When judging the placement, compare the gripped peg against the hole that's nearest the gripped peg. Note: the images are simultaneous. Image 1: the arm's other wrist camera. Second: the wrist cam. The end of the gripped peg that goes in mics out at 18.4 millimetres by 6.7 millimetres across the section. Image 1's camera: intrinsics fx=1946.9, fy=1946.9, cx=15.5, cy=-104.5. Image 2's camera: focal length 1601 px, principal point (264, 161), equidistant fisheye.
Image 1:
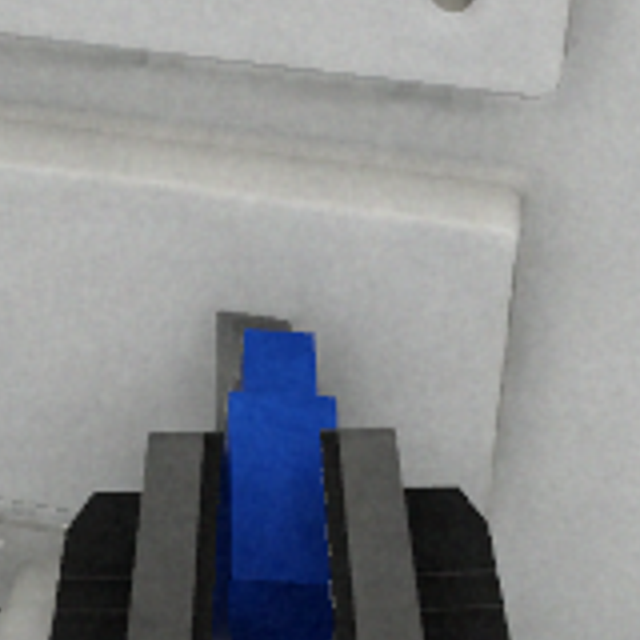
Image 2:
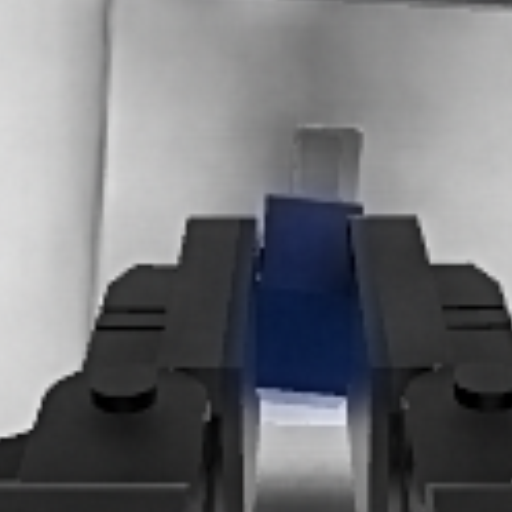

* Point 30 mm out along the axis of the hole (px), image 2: (383, 276)
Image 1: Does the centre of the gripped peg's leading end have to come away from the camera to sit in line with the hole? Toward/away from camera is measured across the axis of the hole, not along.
Yes
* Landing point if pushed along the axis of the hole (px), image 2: (291, 263)
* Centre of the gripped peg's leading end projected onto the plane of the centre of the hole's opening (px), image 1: (284, 348)
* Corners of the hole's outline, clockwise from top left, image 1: (216, 310), (290, 321), (286, 458), (215, 446)
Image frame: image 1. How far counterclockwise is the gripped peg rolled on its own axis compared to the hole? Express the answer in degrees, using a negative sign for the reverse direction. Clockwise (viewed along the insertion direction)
-2
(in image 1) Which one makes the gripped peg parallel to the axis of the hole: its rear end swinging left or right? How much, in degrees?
10 deg left
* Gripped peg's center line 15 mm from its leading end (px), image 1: (277, 521)
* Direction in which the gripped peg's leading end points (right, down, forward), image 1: [0.09, -0.52, 0.85]
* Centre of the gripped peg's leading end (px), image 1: (273, 399)
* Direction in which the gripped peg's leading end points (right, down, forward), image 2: [0.02, -0.16, 0.99]
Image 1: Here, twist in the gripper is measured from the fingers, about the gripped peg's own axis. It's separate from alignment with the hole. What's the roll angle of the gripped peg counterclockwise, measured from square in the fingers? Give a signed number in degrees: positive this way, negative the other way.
-7
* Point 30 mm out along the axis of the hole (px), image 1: (198, 623)
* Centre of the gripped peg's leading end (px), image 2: (302, 278)
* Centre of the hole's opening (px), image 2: (323, 213)
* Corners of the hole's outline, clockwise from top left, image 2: (296, 125), (363, 128), (349, 298), (284, 296)
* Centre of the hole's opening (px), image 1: (251, 385)
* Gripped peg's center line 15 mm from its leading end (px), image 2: (303, 313)
